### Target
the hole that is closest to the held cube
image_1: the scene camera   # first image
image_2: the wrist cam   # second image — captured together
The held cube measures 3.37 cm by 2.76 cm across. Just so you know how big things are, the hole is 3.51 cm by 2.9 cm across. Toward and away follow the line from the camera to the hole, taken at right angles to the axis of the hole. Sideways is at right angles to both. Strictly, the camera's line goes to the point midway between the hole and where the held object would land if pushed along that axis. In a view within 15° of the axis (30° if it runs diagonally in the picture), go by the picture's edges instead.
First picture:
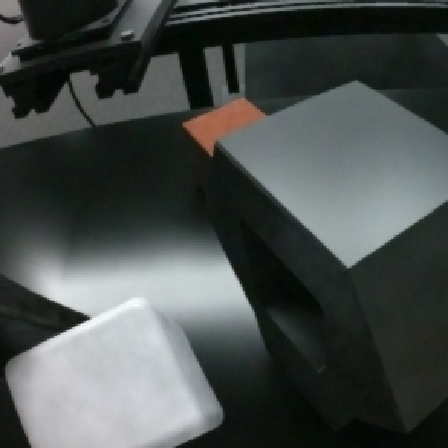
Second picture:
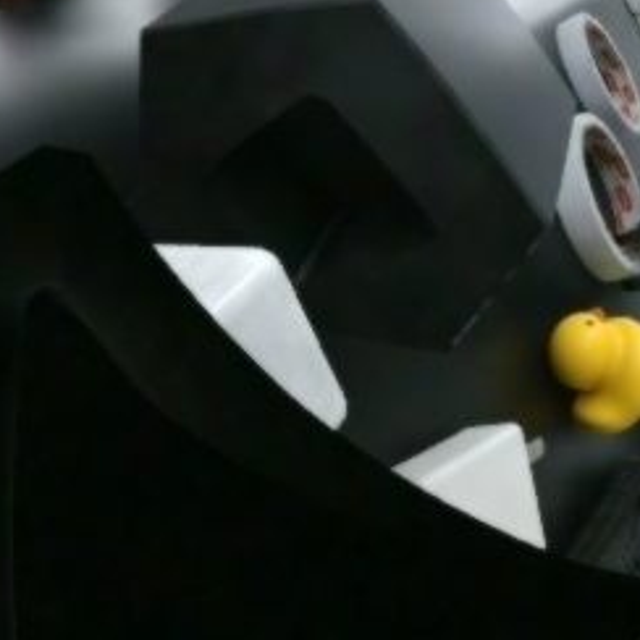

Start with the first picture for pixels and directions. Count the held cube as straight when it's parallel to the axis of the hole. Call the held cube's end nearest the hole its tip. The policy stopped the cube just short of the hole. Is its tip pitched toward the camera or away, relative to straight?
Its tip is pitched toward the camera.
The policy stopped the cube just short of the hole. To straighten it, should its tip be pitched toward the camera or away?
Its tip should be pitched away from the camera.
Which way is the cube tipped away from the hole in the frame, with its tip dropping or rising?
dropping
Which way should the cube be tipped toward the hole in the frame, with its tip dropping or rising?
rising
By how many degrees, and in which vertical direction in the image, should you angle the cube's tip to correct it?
6° up
